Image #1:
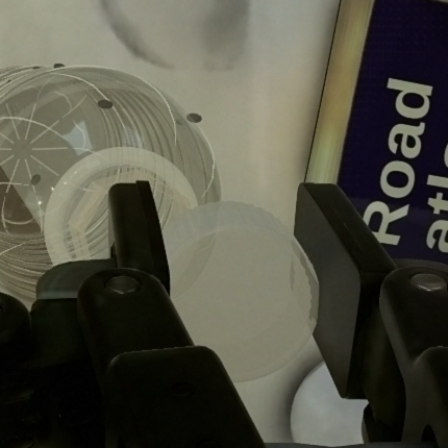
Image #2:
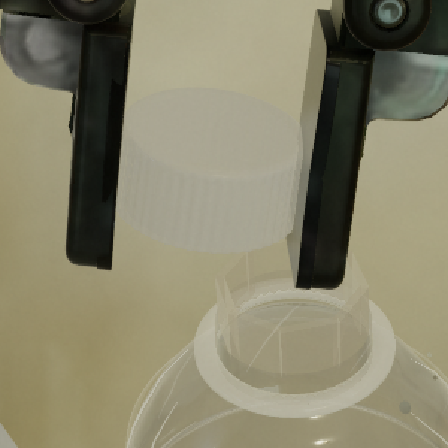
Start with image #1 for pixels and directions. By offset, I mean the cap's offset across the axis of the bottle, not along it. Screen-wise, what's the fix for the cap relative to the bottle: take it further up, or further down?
Take it further up on the screen.
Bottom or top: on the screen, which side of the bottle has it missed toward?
bottom
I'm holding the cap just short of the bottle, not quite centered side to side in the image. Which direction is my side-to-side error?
Rightward.
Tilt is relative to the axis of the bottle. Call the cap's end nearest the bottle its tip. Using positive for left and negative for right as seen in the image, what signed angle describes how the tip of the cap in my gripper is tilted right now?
-9.9°
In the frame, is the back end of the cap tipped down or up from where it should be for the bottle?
down
